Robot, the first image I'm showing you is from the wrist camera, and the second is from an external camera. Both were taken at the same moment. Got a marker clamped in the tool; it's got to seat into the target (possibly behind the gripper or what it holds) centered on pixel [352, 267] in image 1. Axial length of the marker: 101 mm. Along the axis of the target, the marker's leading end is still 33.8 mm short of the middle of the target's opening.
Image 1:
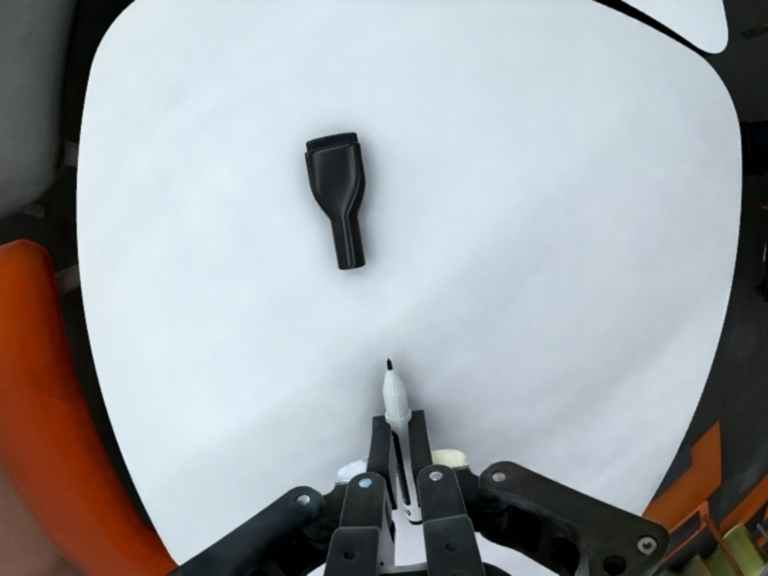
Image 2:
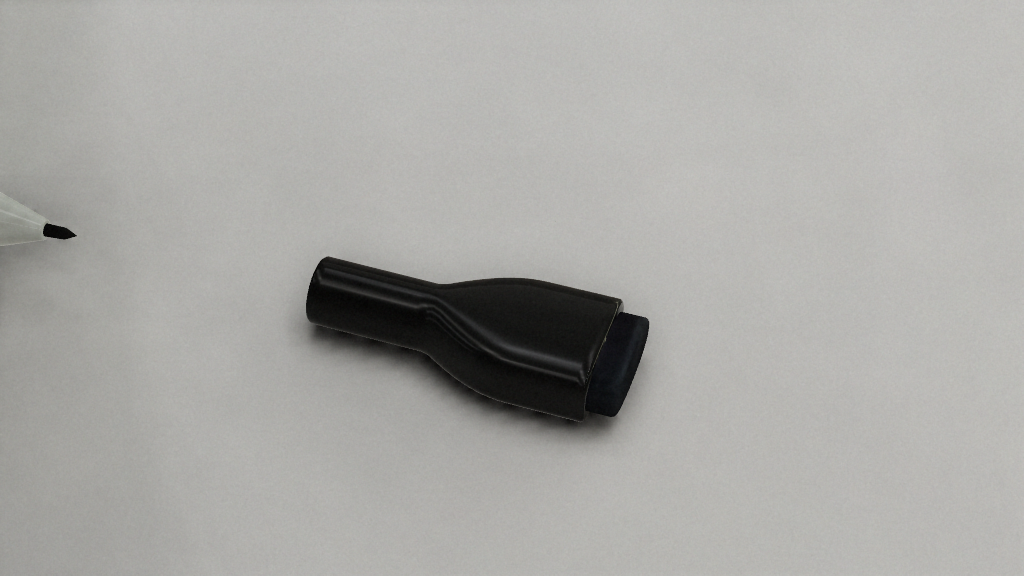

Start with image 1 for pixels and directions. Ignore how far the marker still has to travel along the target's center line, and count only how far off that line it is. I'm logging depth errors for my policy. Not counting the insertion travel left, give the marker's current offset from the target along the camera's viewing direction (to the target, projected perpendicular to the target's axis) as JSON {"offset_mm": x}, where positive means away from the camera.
{"offset_mm": -8}
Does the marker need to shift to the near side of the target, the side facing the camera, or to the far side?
far
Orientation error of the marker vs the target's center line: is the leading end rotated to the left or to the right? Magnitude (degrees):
1 deg left
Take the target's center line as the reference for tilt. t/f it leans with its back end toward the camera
false
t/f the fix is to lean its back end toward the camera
true
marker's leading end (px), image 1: x=388, y=357
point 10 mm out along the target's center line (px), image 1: x=356, y=293
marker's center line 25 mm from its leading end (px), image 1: x=397, y=411
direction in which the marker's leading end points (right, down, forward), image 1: [-0.16, -0.95, -0.28]
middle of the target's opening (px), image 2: x=318, y=289
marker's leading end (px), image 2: x=77, y=236
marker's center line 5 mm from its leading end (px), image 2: x=46, y=229
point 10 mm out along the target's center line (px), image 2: x=254, y=273
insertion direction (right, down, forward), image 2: [0.95, 0.23, -0.21]
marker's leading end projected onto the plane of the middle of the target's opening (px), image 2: x=295, y=291
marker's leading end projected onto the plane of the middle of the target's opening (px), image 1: x=373, y=266
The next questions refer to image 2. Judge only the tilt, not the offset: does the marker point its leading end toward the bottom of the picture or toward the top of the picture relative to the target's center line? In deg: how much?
3 deg up
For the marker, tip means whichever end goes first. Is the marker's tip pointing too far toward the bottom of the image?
No
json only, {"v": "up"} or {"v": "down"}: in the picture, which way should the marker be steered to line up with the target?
{"v": "up"}
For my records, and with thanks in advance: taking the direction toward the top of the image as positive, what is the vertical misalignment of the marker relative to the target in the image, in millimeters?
-1 mm
